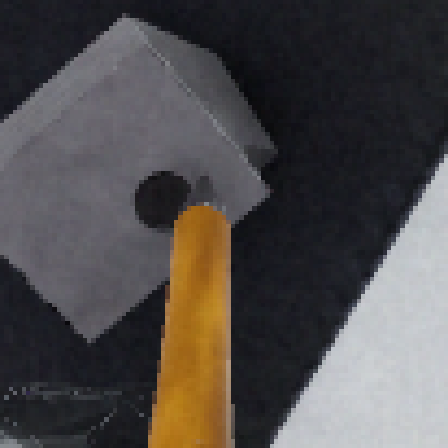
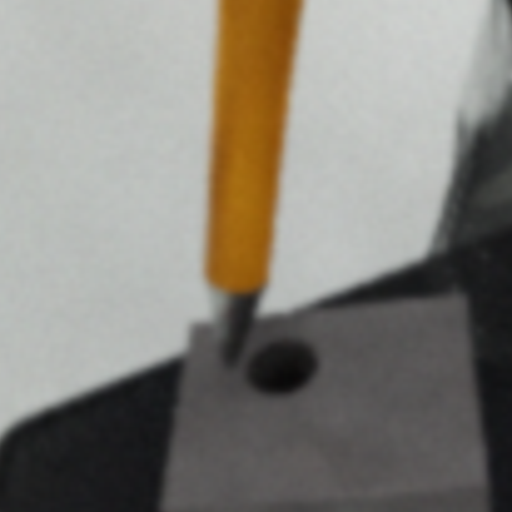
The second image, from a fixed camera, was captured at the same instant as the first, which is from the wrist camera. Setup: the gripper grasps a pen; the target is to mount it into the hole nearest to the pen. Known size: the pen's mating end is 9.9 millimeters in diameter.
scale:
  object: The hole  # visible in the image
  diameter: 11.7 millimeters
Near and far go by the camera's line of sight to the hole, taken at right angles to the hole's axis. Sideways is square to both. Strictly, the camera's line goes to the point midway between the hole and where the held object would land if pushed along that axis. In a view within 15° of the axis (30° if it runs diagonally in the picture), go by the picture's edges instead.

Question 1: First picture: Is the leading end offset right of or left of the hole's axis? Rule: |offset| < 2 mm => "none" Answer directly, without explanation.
Right
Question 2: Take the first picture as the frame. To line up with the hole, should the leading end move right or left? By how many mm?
Left, 8.8 mm
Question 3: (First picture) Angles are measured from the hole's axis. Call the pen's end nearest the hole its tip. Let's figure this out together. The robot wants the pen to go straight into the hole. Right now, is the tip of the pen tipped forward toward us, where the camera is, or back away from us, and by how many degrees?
Forward toward us, 9 degrees.
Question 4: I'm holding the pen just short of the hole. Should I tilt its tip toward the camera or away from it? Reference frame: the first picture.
Away from the camera.
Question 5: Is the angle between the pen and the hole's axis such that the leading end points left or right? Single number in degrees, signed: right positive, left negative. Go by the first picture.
+14
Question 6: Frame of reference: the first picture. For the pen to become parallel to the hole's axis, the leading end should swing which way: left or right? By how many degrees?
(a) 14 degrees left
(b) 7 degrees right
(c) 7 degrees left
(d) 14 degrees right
a
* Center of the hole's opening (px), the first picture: x=164, y=201
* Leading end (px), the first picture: x=204, y=179
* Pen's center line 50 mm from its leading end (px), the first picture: x=196, y=337
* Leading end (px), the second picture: x=230, y=362
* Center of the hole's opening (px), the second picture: x=281, y=366
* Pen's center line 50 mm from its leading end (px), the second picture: x=251, y=78
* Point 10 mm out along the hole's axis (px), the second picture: x=268, y=322
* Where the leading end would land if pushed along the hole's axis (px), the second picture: x=230, y=364
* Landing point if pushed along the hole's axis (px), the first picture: x=204, y=179
